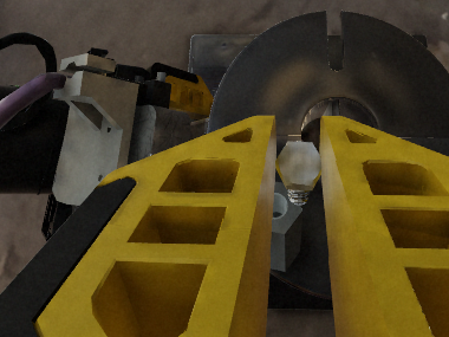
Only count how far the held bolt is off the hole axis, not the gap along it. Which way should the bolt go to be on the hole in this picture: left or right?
left

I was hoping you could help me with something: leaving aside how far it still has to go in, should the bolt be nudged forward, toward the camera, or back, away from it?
back

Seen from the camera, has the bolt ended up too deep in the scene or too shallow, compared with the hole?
Too shallow

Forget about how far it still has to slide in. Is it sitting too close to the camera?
Yes

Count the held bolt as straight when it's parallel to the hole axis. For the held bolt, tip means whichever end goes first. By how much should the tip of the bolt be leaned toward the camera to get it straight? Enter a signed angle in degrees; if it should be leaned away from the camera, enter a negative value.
5°

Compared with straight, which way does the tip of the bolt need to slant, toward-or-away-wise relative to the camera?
Toward the camera
